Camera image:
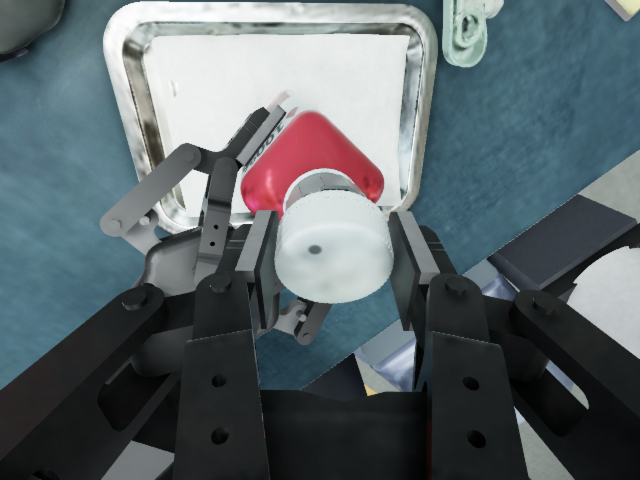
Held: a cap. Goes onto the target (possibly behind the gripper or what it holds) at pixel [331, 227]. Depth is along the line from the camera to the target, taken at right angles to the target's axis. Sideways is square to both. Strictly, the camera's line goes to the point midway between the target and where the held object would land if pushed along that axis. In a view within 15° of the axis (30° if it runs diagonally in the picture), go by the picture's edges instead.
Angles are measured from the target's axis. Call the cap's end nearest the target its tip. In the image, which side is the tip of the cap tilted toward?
Right
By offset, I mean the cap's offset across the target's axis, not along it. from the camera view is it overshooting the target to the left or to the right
to the left
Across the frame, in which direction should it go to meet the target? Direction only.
right
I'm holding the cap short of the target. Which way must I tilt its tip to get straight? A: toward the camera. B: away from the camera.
B
